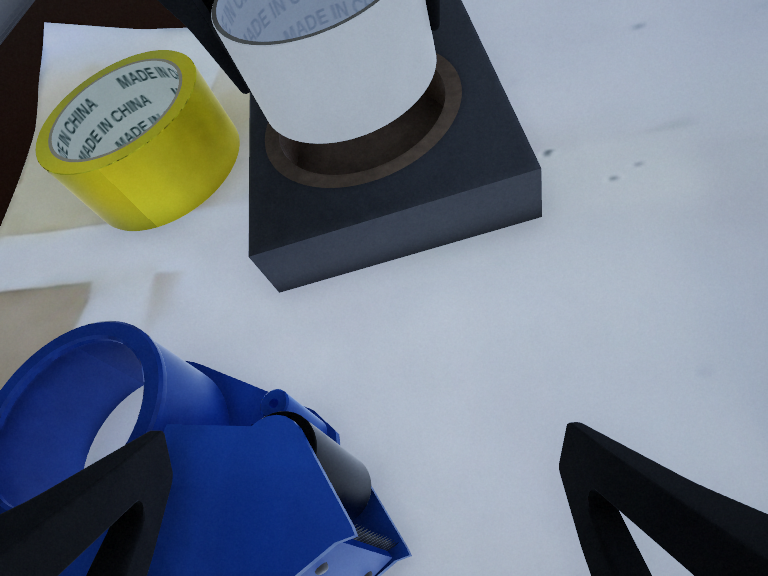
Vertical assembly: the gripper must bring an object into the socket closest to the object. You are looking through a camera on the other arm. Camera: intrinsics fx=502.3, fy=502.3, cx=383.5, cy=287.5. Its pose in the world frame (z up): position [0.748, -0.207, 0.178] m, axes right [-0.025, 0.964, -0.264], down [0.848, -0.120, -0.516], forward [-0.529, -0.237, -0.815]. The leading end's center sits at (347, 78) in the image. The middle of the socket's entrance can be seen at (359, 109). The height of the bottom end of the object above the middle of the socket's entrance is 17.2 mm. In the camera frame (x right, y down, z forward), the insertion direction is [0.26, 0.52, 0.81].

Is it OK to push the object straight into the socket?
Yes. It's lined up and straight, so slide it straight in.
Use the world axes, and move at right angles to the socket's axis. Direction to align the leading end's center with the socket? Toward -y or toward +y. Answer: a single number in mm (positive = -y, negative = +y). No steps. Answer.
-0.1
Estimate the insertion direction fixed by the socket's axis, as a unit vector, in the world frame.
[0.00, 0.00, -1.00]
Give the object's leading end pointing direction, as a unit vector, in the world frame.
[-0.02, -0.01, -1.00]
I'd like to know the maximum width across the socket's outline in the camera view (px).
175 px
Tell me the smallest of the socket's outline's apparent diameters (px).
107 px
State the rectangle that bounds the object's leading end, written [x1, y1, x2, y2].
[264, 21, 436, 143]
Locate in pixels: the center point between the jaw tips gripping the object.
(339, 60)
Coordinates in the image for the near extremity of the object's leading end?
(368, 134)
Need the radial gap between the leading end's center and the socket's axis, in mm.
0.6 mm
